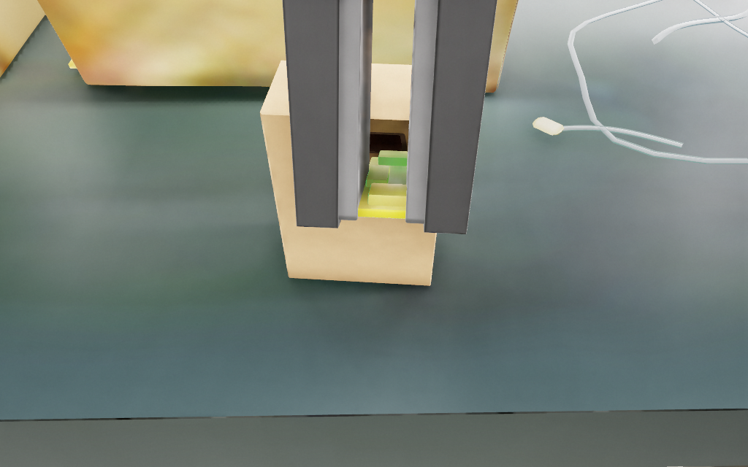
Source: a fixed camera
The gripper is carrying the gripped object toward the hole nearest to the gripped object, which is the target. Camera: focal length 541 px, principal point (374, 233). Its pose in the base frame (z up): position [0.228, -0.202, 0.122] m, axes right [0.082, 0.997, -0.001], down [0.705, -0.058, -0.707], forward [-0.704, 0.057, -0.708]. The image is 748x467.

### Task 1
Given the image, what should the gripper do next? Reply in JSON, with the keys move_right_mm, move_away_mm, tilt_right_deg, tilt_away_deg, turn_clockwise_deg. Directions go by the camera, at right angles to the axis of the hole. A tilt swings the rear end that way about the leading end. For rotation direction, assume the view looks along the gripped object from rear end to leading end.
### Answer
{"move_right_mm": -2.7, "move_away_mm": -2.5, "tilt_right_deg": 1, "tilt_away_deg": 25, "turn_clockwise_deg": 0}

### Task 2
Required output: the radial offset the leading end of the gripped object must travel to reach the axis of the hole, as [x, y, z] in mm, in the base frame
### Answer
[-0.4, -2.5, 2.7]

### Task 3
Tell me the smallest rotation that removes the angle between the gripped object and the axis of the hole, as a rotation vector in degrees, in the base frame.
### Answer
[4, 25, 0]

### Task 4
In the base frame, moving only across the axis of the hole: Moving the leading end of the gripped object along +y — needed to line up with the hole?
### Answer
no

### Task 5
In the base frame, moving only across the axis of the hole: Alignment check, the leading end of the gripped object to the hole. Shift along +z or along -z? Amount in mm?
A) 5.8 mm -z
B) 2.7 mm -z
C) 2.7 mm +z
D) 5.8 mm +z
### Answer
C
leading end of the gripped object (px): (390, 157)
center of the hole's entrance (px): (380, 143)
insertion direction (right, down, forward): [0.07, -0.71, 0.70]
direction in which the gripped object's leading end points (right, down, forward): [0.06, -0.34, 0.94]
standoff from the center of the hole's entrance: 1.5 mm
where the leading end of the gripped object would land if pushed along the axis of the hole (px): (390, 153)
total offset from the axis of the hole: 3.7 mm
